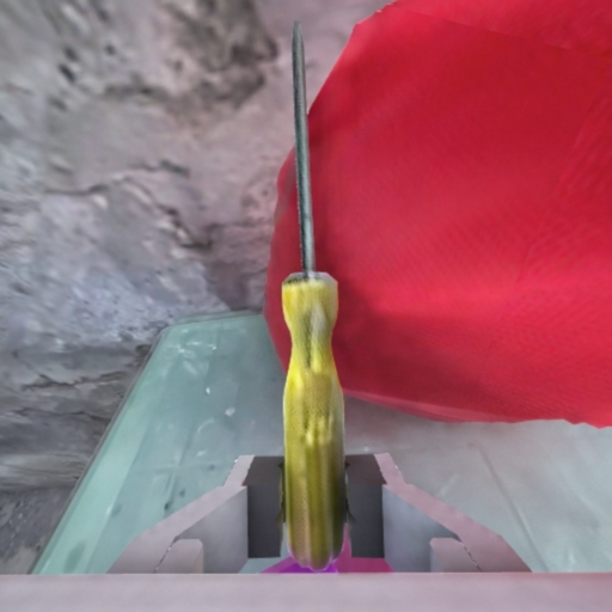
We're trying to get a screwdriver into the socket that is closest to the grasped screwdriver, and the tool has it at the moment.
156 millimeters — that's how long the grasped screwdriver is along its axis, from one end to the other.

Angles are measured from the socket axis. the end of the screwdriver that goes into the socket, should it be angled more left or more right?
right

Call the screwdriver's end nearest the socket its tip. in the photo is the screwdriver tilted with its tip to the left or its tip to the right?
left

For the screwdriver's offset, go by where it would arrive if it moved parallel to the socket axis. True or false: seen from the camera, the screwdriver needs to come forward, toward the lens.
False

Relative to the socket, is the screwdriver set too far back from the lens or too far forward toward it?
Too far forward toward the lens, 6.6 mm.

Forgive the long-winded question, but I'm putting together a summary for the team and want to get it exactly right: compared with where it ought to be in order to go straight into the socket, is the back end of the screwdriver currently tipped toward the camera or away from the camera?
Toward
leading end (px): (315, 550)
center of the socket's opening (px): (304, 581)
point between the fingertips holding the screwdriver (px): (314, 474)
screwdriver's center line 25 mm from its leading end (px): (313, 467)
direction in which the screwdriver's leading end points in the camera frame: [0.03, 1.00, 0.01]
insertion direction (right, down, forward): [0.12, 0.93, -0.35]

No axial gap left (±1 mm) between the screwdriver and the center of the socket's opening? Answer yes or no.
no
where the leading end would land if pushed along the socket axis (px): (319, 593)
